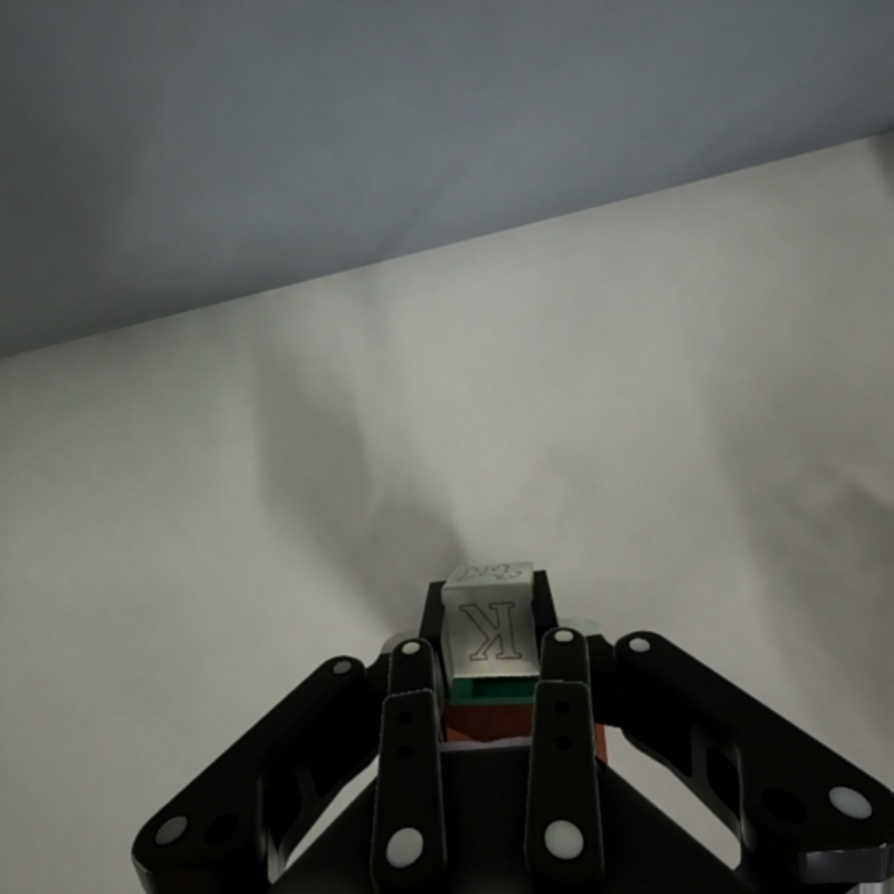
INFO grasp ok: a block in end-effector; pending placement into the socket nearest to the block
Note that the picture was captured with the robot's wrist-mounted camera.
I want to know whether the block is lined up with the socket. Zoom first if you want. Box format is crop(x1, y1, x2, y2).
crop(400, 510, 660, 770)
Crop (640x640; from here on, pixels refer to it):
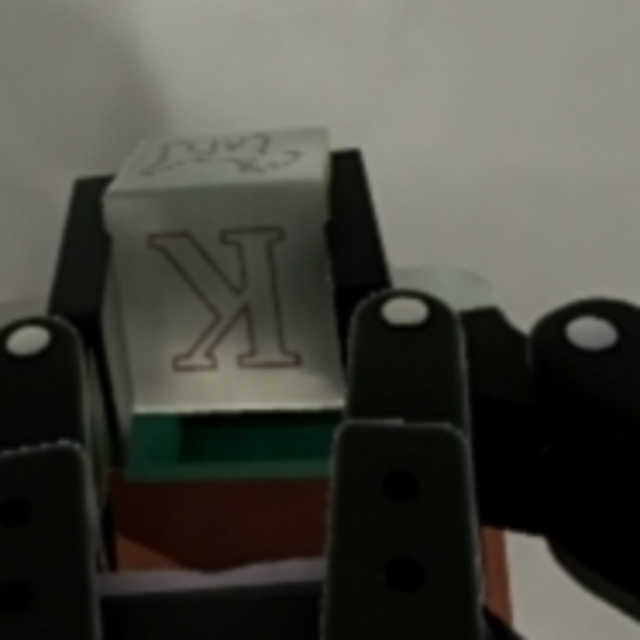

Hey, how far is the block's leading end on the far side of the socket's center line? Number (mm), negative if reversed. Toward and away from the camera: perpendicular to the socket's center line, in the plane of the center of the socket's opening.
-10.3

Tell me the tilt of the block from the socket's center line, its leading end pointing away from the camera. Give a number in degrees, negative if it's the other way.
-12

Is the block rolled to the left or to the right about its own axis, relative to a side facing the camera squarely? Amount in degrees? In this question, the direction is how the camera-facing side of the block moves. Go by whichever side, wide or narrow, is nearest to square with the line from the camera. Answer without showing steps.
9 deg left

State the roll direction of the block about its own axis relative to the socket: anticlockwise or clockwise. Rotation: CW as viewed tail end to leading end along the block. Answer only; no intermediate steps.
clockwise

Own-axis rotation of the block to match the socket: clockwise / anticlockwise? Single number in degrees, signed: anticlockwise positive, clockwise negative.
+3
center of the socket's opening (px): (255, 391)
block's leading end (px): (249, 363)
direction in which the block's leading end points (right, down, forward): [0.13, 0.99, -0.02]
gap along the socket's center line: 12.0 mm
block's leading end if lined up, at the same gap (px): (246, 321)
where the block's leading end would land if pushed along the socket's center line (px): (259, 436)
